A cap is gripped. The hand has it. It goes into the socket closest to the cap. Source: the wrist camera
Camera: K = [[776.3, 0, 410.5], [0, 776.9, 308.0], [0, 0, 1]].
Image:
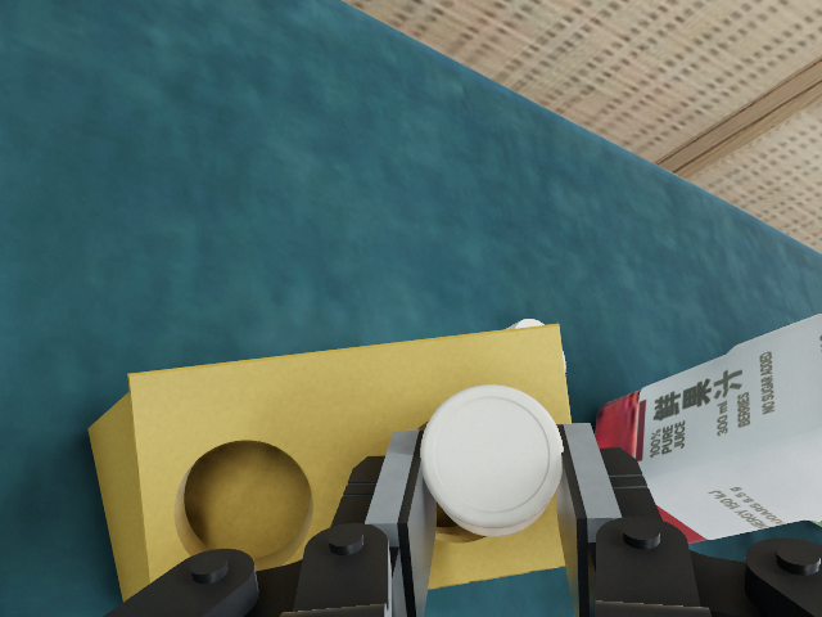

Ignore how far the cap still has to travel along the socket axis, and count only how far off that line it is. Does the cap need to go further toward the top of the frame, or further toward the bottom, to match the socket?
Further toward the bottom
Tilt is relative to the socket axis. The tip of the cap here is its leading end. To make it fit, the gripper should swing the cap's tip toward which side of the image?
Left
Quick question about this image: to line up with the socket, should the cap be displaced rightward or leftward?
It should be displaced leftward.
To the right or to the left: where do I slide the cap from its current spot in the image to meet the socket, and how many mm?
To the left, 5 mm
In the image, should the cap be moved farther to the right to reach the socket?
No
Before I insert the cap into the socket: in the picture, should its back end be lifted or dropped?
Dropped
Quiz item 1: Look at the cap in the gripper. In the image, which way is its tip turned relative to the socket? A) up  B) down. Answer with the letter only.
B
